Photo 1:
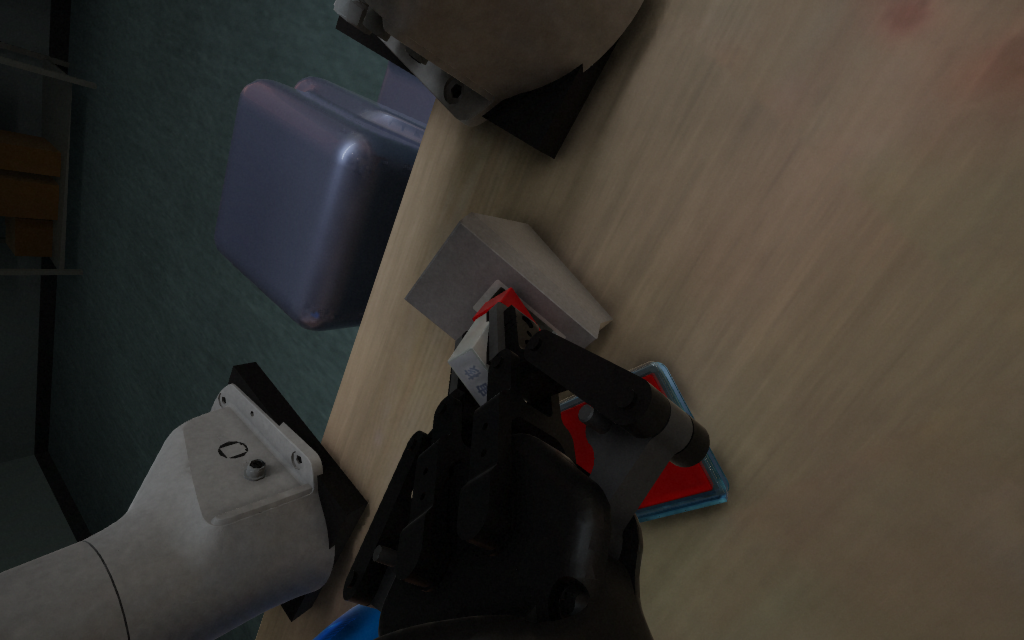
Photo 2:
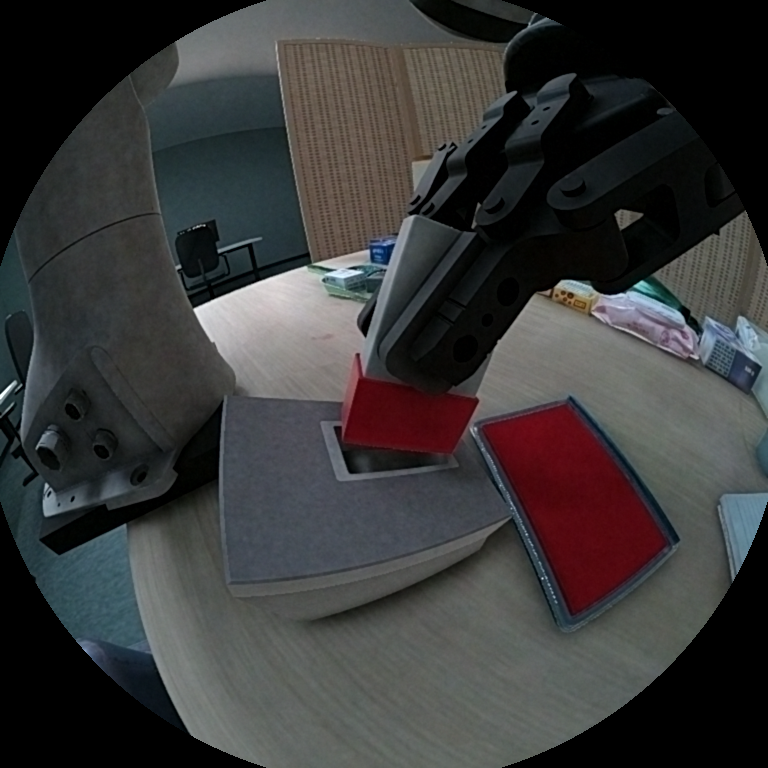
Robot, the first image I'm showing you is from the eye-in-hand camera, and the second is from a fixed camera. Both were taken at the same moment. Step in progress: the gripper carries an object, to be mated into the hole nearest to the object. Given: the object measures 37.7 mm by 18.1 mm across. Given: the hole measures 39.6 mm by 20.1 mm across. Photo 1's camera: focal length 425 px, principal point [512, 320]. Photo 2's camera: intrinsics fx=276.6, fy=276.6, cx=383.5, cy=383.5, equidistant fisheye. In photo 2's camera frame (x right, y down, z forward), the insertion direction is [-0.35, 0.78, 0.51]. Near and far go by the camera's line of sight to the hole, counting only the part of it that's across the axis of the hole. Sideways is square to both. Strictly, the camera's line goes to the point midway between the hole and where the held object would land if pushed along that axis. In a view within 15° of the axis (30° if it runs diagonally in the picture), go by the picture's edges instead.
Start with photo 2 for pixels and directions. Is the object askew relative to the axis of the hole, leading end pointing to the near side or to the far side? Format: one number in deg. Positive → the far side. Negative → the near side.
-4
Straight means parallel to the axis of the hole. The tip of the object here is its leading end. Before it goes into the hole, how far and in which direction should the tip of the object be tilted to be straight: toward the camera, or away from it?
4° away from the camera
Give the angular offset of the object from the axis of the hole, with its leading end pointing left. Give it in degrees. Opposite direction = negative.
-7
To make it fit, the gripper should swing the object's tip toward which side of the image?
Left
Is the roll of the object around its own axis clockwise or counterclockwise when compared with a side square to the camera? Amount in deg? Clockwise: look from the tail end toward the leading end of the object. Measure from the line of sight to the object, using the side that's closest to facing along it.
23 degrees counterclockwise
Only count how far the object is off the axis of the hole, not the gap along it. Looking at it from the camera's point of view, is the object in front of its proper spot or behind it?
behind
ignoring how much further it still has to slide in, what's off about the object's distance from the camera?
it's too far
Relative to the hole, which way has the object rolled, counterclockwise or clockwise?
Clockwise
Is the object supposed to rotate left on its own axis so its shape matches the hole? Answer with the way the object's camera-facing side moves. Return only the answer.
No
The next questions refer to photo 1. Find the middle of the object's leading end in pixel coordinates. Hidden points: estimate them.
[517, 324]
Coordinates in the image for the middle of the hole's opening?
[518, 322]
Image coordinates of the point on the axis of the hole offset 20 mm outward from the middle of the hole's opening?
[508, 341]
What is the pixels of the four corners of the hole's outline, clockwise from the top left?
[501, 286], [558, 334], [535, 355], [480, 310]
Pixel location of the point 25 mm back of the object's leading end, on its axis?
[507, 344]
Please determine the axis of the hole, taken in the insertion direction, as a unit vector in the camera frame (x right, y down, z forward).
[0.27, -0.48, 0.84]
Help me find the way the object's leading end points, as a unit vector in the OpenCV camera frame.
[0.22, -0.37, 0.90]
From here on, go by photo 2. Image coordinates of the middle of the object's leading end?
[396, 432]
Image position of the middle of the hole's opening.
[393, 446]
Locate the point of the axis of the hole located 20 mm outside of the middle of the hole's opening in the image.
[418, 403]
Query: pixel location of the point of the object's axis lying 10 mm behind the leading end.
[405, 408]
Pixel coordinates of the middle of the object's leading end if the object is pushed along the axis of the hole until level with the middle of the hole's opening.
[390, 442]
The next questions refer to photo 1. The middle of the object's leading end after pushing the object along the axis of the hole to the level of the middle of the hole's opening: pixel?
[520, 319]
